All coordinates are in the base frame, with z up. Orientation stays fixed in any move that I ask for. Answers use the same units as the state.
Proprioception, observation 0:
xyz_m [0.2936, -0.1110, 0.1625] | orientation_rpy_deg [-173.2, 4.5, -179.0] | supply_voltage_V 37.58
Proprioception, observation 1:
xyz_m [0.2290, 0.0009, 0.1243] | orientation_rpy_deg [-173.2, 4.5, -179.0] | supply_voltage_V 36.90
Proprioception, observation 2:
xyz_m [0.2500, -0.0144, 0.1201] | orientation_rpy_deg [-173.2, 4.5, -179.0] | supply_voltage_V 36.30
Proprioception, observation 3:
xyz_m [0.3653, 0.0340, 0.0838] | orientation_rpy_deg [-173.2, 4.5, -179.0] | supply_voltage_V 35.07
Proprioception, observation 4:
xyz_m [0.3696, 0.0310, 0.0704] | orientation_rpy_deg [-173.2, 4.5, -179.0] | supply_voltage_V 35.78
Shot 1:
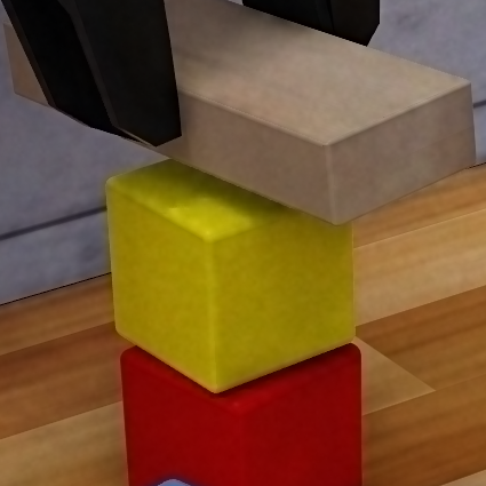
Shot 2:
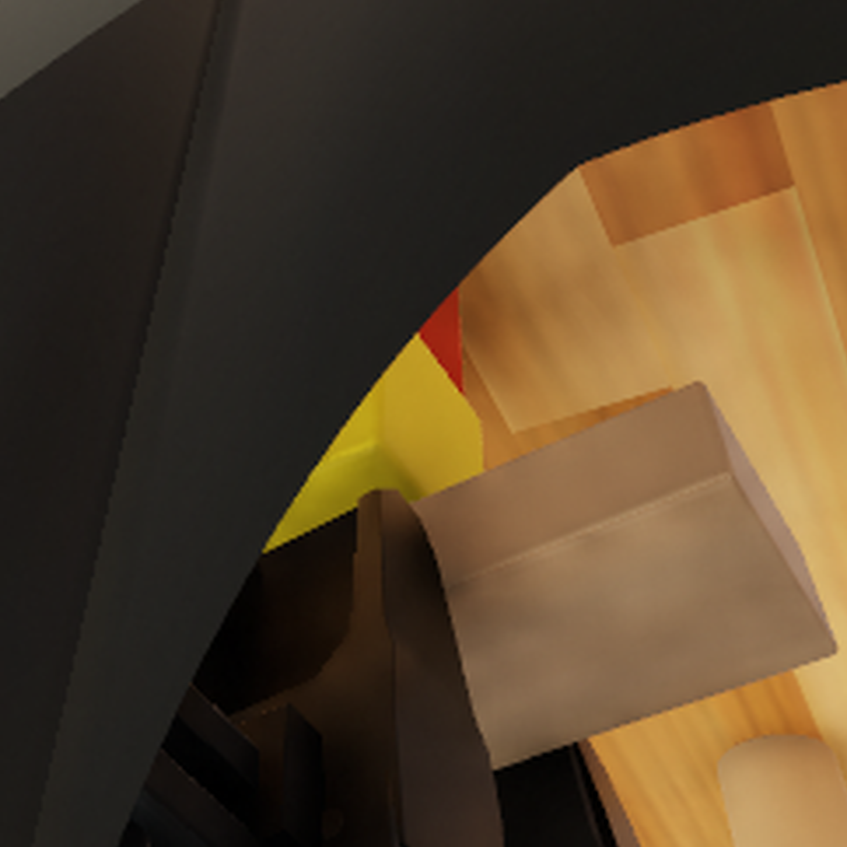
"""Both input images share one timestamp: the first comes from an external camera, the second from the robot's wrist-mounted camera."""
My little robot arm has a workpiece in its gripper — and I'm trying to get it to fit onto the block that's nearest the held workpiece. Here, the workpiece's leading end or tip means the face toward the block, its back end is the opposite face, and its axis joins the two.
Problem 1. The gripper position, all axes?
[0.3696, 0.0310, 0.0704]
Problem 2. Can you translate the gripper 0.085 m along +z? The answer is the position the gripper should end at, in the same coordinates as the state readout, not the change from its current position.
[0.3696, 0.0310, 0.1554]
